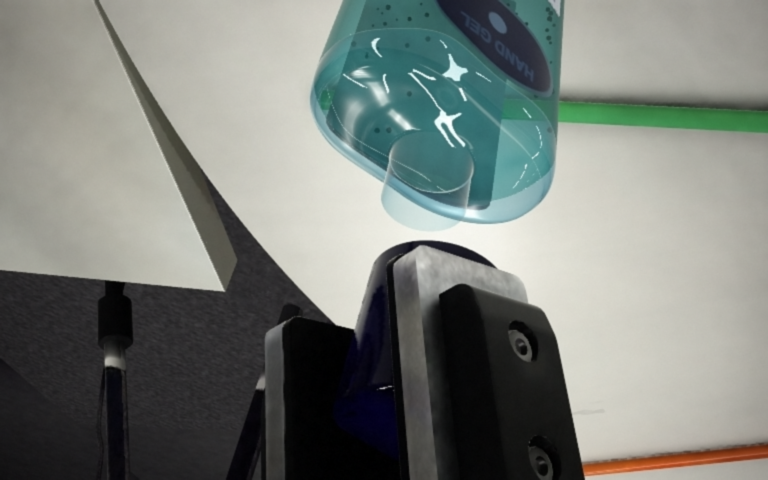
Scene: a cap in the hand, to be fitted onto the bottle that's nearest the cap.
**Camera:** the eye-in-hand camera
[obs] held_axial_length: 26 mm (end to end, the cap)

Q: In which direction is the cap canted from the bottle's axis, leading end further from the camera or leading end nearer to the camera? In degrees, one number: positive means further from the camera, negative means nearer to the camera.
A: +1
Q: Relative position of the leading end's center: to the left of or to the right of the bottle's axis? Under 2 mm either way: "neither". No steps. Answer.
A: Right
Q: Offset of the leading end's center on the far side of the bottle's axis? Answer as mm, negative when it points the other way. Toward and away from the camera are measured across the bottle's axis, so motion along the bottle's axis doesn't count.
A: +2.2
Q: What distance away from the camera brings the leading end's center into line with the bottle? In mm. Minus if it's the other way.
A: -2.2
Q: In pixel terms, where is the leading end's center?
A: [438, 284]
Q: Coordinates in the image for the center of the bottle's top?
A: [433, 162]
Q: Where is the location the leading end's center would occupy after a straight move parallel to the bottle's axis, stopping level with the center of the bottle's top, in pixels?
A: [457, 175]
